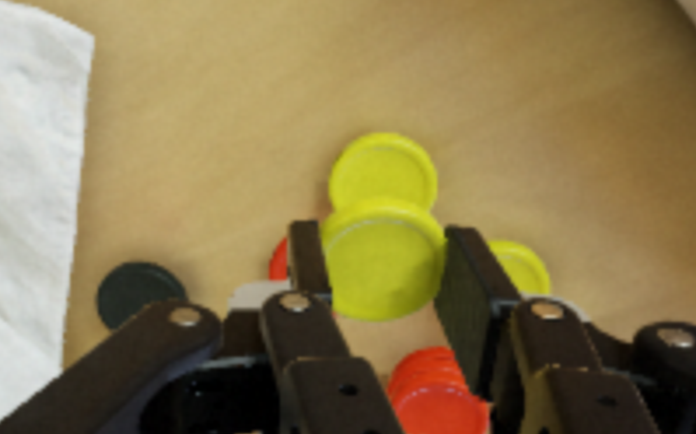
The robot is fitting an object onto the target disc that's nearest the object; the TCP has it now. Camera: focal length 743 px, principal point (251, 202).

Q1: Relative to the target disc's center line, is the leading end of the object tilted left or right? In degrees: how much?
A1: Left, 6.5 deg
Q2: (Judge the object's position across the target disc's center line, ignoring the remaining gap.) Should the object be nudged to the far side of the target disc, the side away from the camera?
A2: Yes
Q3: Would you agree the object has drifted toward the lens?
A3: Yes
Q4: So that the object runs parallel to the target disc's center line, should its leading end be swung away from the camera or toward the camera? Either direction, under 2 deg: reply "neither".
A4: Away
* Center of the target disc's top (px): (382, 189)
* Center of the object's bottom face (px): (376, 255)
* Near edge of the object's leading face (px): (375, 195)
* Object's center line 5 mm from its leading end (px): (379, 267)
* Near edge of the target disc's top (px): (381, 138)
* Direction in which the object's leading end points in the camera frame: [0.02, -0.51, 0.86]
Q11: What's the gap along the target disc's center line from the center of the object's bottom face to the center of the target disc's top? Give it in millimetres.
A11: Hard to tell from this far: roughly 47 to 71 mm. A closer look would settle it.
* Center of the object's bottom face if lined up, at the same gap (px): (384, 277)
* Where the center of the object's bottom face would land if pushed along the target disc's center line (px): (375, 171)
